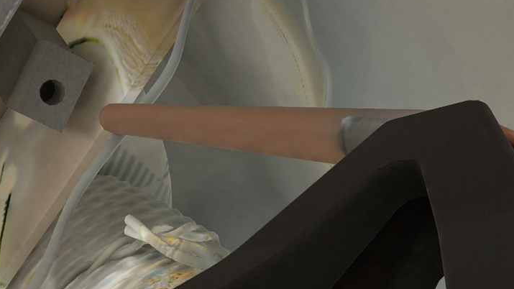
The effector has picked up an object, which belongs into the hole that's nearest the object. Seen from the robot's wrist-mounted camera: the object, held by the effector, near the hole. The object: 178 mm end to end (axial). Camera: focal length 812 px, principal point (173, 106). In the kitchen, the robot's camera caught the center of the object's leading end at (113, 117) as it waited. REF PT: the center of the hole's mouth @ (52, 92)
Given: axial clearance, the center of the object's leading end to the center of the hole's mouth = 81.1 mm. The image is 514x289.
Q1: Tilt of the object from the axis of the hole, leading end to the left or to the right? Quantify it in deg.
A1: Right, 0.6 degrees
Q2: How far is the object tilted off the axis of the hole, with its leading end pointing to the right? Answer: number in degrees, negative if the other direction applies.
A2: 0.6
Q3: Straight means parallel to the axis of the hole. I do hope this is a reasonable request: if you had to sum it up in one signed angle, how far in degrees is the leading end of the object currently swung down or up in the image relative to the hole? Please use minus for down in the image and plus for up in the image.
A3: -4.9°
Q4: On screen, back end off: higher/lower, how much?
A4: Higher, 4.9°
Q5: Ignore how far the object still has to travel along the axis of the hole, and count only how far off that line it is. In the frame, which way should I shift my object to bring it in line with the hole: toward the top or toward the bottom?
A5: top
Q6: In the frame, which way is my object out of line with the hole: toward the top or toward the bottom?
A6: bottom
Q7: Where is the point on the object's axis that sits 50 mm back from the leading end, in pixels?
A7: (169, 122)
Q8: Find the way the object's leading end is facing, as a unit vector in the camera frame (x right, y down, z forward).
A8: [-0.36, -0.01, 0.93]
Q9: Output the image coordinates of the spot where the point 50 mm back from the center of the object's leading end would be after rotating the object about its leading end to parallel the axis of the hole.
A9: (171, 138)
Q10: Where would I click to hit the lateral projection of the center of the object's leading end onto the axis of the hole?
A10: (111, 112)
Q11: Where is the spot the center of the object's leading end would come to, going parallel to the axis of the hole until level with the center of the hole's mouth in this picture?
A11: (53, 96)
